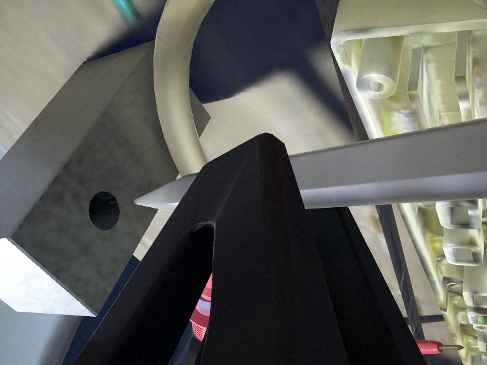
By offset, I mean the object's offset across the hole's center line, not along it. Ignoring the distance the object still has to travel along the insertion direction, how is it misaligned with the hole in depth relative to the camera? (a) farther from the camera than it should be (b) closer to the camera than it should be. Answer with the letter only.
b

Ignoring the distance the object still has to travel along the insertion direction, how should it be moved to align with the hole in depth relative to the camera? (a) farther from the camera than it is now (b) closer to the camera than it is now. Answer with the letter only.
a

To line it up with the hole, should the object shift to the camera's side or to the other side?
the other side

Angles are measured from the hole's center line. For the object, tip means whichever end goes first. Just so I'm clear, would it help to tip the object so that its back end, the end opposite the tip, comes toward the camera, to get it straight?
No

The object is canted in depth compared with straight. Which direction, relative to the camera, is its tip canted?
Away from the camera

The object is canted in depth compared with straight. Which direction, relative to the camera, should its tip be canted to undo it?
Toward the camera

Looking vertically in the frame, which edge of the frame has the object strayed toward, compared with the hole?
The top edge
